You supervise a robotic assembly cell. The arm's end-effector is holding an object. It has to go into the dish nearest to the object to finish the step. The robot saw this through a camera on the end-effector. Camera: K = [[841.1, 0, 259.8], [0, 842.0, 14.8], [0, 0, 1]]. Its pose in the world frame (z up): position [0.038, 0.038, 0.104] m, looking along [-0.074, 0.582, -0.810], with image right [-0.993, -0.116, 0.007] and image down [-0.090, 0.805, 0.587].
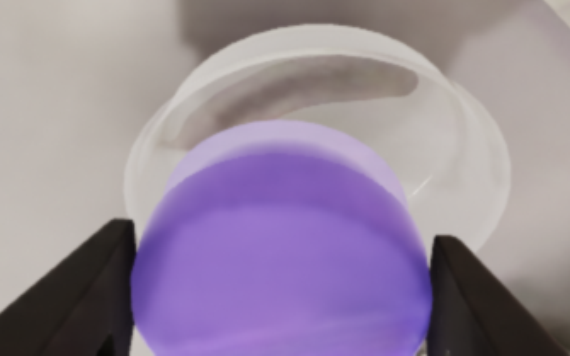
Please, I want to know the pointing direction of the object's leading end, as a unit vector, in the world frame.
[-0.08, 0.13, -0.99]
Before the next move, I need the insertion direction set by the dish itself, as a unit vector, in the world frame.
[0.00, 0.00, -1.00]
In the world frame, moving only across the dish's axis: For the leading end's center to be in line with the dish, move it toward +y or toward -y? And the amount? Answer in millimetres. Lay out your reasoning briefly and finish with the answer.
Move to the right ≈ 5.2 mm, along [-0.98, -0.18, 0.00]
Move away from the viewer ≈ 0.5 mm, along [-0.18, 0.98, 0.00]
y: 5.2 × -0.18 + 0.5 × 0.98 = -0.4 mm
Final answer: -y, 0.4 mm
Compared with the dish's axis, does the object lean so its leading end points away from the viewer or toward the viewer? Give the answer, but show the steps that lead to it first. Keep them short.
Leading end at x=283, y=220
10 mm back along its center line: x=281, y=268
If it were straight, that would be at x=286, y=275
The difference has a component of 6.3 px toward the viewer
At about 4.46 px/mm, that's 6.3 / 4.46 = 1.4 mm
Its rear end leans asin(1.4 / 10) = 8° that way, so its leading end points away from the viewer
Final answer: Away
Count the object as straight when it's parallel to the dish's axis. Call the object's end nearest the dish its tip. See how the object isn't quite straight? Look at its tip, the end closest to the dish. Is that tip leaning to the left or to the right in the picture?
Right
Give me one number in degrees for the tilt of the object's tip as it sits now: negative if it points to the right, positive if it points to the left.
-3°
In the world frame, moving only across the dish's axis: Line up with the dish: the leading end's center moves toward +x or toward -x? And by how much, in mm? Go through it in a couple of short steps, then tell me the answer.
Move to the right ≈ 5.2 mm, along [-0.98, -0.18, 0.00]
Move away from the viewer ≈ 0.5 mm, along [-0.18, 0.98, 0.00]
x: 5.2 × -0.98 + 0.5 × -0.18 = -5.2 mm
Final answer: -x, 5.2 mm
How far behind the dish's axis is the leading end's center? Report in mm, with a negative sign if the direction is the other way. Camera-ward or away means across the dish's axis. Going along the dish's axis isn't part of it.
-0.5
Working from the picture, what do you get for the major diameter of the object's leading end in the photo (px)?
248 px
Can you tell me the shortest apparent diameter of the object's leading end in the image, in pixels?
187 px
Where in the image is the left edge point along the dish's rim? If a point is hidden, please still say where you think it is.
x=135, y=206
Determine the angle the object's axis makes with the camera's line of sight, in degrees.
42°
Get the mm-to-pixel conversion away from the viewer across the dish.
4.4
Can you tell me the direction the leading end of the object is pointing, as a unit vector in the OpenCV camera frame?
[0.06, -0.47, 0.88]
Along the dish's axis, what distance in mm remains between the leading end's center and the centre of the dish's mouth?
4.7 mm
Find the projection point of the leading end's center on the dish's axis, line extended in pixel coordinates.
x=318, y=220
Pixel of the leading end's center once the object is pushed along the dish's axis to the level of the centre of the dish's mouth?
x=283, y=196
